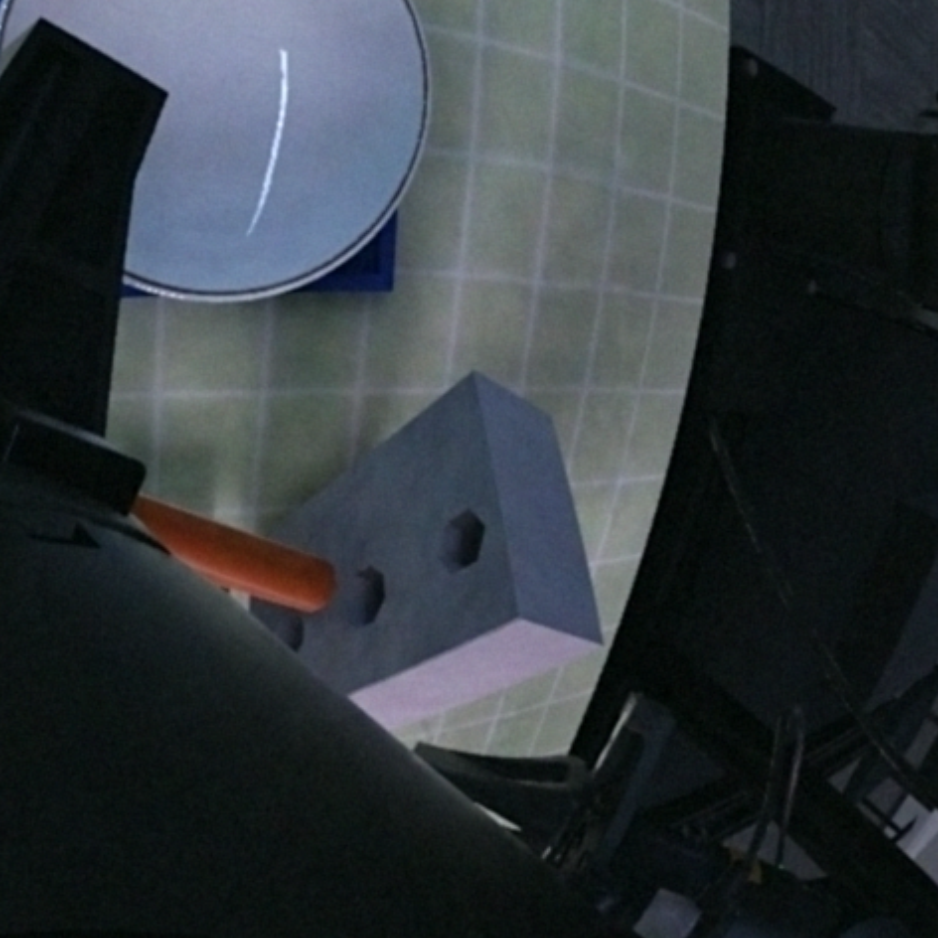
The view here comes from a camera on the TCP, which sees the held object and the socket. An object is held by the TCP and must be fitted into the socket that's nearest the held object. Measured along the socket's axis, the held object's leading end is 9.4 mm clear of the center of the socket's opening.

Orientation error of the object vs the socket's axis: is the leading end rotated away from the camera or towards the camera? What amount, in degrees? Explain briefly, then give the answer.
If it were straight, the object would be seen about 57° from end-on
It's seen about 48° from end-on
Its back end leans 57 - 48 = 9° towards the camera, so its leading end points away from the camera
Answer: Away, 9 degrees
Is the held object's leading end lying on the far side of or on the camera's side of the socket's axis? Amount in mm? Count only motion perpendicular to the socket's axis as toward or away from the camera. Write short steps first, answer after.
Leading end at [317, 584], socket at [364, 597]
Gap along the axis ≈ 9.4 mm
Pushed straight in, it lands at [341, 592]
Its miss has a component of 23.6 px away from the camera
Scale that way ≈ 1.88 px/mm
Offset = 23.6 / 1.88 = 12.6 mm
Answer: Far side, 12.6 mm
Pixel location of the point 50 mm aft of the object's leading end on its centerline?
[185, 542]
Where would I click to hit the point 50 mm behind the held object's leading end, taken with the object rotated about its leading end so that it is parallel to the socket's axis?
[173, 538]
